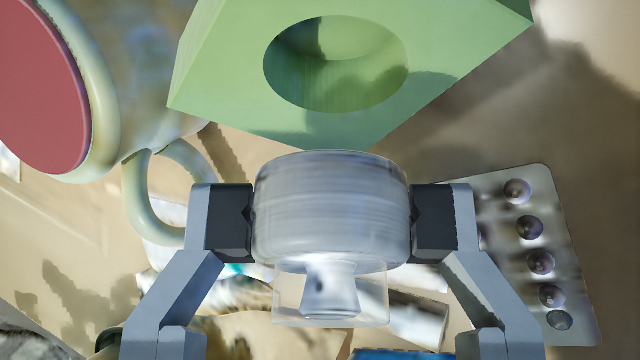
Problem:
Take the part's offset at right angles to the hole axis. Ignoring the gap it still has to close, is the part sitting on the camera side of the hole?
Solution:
No

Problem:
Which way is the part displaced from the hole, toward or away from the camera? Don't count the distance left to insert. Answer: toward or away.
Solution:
away

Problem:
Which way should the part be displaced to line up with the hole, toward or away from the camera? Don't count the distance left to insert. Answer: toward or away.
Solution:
toward

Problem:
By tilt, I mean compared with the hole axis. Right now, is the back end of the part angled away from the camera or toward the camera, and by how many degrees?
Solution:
Away from the camera, 7 degrees

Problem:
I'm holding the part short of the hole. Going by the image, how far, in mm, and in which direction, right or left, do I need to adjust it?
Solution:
1.3 mm, right
